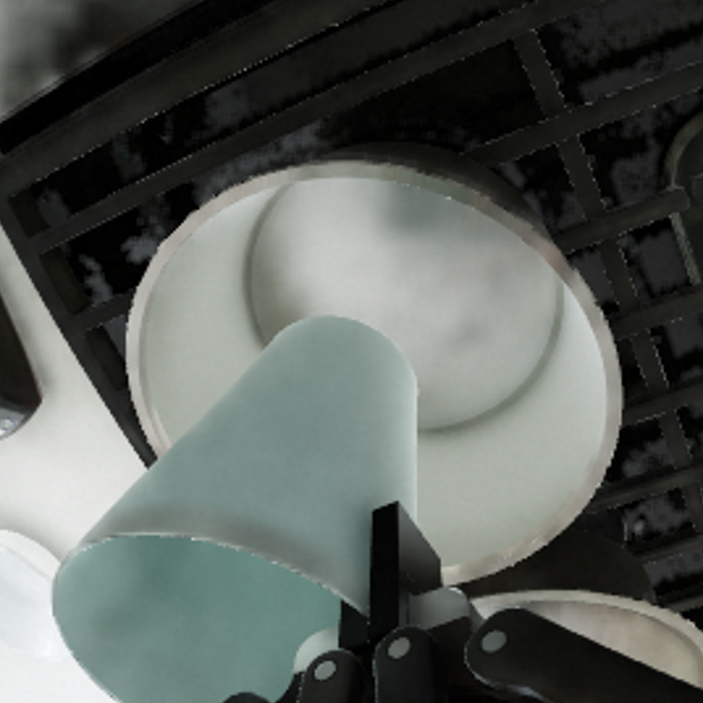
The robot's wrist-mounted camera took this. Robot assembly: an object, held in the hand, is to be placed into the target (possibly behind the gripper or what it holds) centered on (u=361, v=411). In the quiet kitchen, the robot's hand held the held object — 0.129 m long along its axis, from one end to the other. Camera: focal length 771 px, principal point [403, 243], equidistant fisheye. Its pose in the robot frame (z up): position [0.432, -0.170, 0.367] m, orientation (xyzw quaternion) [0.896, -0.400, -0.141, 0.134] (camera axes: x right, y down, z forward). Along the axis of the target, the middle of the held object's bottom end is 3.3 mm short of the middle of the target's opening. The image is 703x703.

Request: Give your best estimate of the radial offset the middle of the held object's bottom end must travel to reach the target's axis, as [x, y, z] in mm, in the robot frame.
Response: [-6.5, -14.6, 0.0]

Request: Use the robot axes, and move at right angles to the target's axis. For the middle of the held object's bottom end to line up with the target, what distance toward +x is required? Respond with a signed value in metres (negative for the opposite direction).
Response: -0.006

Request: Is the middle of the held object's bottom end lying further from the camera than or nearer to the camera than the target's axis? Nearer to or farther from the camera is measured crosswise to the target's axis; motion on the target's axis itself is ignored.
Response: nearer

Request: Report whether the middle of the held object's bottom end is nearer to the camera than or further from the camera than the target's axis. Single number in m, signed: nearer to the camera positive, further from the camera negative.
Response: 0.011

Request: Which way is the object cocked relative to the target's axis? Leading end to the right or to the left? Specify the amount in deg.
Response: left, 1°

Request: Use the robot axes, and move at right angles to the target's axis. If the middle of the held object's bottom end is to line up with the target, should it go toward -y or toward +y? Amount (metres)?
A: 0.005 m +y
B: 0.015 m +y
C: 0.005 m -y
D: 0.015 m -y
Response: D
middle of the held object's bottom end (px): [339, 381]
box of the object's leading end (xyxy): [266, 313, 415, 443]
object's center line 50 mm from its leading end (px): [305, 466]
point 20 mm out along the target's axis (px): [350, 443]
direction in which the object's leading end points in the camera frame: [0.14, -0.37, 0.92]
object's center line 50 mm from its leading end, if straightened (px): [304, 464]
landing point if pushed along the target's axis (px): [341, 377]
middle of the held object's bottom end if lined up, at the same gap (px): [359, 416]
